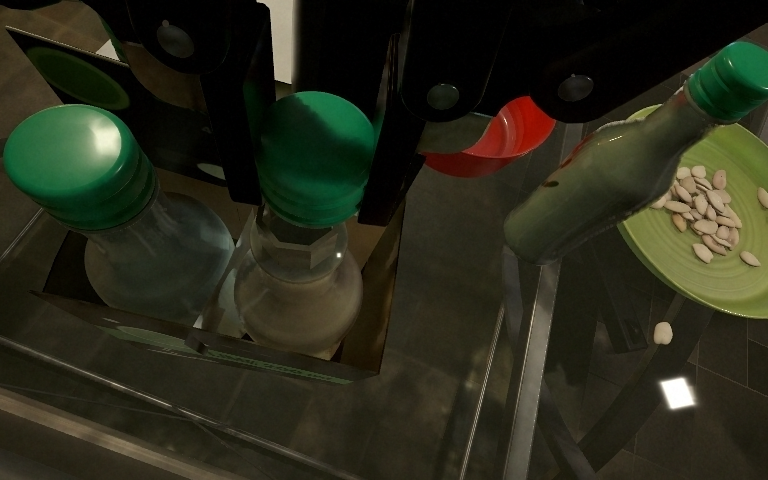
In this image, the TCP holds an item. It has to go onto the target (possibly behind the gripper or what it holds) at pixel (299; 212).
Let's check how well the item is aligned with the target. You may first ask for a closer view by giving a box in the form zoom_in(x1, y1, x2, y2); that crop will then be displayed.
zoom_in(180, 50, 400, 270)
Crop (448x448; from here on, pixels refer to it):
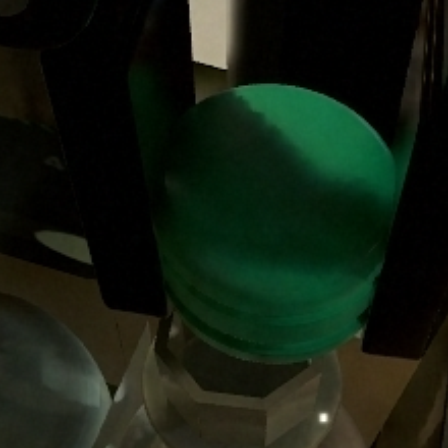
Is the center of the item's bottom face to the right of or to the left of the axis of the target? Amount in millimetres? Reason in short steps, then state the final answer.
Leading end at (275, 264), target at (243, 330)
Gap along the axis ≈ 3.8 mm
Pushed straight on, it lands at (274, 280)
Its miss has a component of 28.8 px to the right
Scale that way ≈ 8.63 px/mm
Offset = 28.8 / 8.63 = 3.3 mm
Answer: right, 3.3 mm
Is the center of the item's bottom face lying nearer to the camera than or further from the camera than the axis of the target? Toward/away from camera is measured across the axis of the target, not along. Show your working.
Leading end at (275, 264), target at (243, 330)
Gap along the axis ≈ 3.8 mm
Pushed straight on, it lands at (274, 280)
Its miss has a component of 51.1 px further from the camera
Scale that way ≈ 7.53 px/mm
Offset = 51.1 / 7.53 = 6.8 mm
Answer: further
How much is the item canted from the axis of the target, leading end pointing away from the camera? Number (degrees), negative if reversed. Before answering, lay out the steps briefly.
Leading end at (275, 264)
10 mm back along its center line: (277, 216)
If it were straight, that would be at (278, 215)
The difference has a component of 1.2 px nearer to the camera
At about 8.09 px/mm, that's 1.2 / 8.09 = 0.1 mm
Its back end leans asin(0.1 / 10) = 1° that way, so its leading end points further from the camera
Answer: 1
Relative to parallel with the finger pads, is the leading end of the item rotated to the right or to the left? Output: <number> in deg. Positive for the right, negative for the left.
0
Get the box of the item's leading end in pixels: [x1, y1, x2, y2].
[160, 171, 384, 366]
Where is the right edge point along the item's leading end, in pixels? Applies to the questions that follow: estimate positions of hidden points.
(384, 270)
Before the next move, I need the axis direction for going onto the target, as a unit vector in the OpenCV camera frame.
[-0.18, 0.38, 0.91]
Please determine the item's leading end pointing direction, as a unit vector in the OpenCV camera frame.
[-0.18, 0.37, 0.91]
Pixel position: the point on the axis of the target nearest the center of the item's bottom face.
(243, 315)
